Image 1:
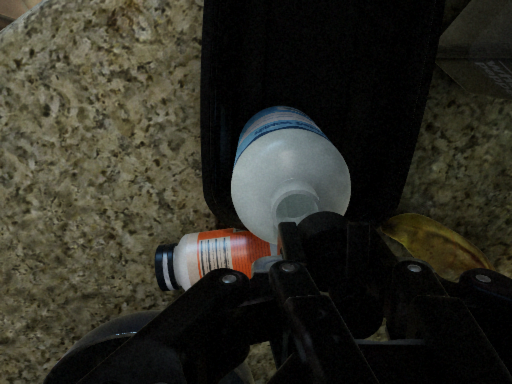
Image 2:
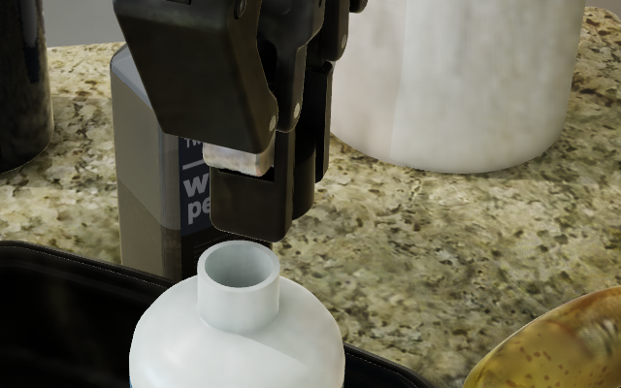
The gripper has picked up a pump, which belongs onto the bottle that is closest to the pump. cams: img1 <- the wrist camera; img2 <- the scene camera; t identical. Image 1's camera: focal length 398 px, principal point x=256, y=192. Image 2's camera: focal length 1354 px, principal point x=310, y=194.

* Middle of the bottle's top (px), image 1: x=297, y=214
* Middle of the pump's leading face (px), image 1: x=323, y=241
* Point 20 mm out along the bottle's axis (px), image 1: x=302, y=231
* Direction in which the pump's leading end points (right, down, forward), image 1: [-0.02, -0.30, 0.95]
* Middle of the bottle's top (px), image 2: x=238, y=265
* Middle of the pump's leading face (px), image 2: x=266, y=197
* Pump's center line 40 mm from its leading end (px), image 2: x=267, y=77
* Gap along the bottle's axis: 19 mm
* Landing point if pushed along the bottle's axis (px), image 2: x=265, y=250
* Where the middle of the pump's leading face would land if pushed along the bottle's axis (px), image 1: x=317, y=223
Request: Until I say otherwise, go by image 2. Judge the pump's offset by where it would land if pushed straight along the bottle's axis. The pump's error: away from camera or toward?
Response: Away from the camera.
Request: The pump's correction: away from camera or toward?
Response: Toward the camera.
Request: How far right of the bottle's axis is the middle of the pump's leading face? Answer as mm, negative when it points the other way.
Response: 8
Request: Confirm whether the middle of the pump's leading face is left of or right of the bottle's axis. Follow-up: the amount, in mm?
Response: Right, 8 mm
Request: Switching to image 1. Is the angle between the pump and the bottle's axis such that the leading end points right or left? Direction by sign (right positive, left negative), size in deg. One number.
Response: -1
